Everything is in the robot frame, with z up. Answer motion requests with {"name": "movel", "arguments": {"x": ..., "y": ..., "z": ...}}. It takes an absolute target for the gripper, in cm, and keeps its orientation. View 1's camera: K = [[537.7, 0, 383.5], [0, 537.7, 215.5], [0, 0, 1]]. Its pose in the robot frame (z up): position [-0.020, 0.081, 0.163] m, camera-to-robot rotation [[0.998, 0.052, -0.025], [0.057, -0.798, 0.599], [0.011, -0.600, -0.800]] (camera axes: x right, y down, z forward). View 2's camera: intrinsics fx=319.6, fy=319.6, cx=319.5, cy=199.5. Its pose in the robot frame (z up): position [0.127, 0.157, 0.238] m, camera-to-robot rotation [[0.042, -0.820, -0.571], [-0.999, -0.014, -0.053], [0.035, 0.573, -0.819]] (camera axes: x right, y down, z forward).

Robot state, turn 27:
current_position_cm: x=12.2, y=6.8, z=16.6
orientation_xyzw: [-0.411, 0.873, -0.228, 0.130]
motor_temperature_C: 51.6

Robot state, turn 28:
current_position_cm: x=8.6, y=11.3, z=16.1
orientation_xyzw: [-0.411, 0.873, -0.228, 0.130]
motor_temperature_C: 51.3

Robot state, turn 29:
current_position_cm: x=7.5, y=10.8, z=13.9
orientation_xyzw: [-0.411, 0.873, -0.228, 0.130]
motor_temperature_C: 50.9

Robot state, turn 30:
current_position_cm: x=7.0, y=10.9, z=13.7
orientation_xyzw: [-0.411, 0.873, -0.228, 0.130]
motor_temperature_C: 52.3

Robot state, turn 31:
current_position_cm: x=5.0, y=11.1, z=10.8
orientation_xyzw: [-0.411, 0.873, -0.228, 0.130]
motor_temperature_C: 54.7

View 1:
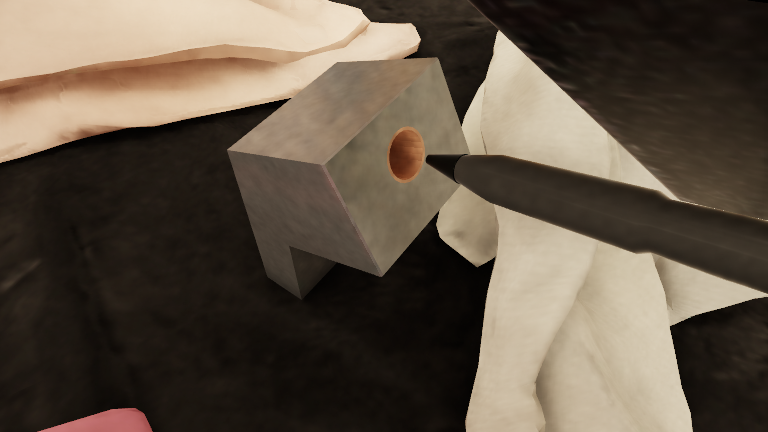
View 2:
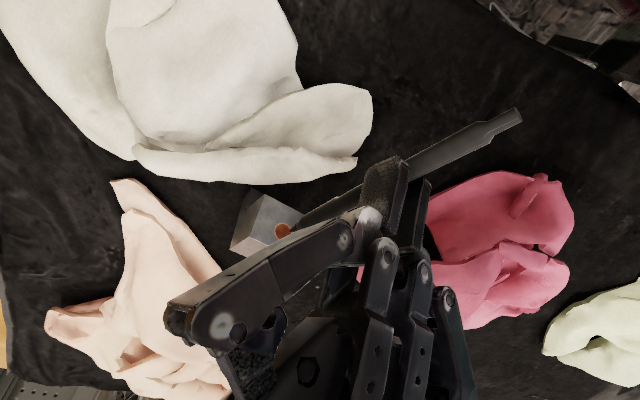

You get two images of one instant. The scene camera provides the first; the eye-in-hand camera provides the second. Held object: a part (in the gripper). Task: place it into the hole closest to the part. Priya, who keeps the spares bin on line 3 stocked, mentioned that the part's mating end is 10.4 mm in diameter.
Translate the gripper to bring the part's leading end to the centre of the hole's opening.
{"name": "movel", "arguments": {"x": 4.5, "y": 11.6, "z": 10.3}}

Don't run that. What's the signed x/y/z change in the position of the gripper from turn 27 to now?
x=-7.2, y=4.3, z=-5.8

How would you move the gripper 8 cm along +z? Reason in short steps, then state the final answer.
Now at x=5.0, y=11.1, z=10.8
Move by x=0.0, y=0.0, z=8.0
x: 5.0 + 0.0 = 5.0
y: 11.1 + 0.0 = 11.1
z: 10.8 + 8.0 = 18.8
=> {"name": "movel", "arguments": {"x": 5.0, "y": 11.1, "z": 18.8}}
